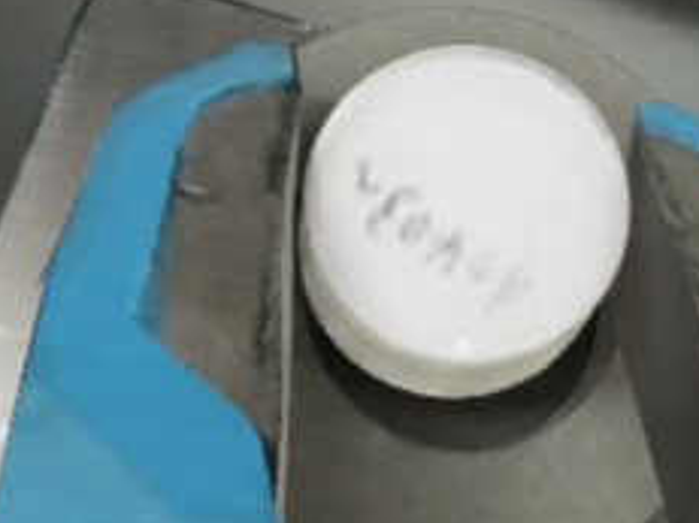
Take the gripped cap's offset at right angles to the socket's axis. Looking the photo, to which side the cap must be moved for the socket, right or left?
Right

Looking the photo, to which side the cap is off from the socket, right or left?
Left

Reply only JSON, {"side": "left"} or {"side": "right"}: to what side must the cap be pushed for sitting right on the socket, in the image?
{"side": "right"}

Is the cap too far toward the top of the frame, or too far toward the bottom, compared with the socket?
Too far toward the top

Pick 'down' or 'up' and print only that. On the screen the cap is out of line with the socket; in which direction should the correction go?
down

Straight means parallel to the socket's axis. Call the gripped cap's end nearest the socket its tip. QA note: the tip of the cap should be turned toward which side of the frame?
Left

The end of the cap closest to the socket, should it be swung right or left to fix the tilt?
It should be swung left.

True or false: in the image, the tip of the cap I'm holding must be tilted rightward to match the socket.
False
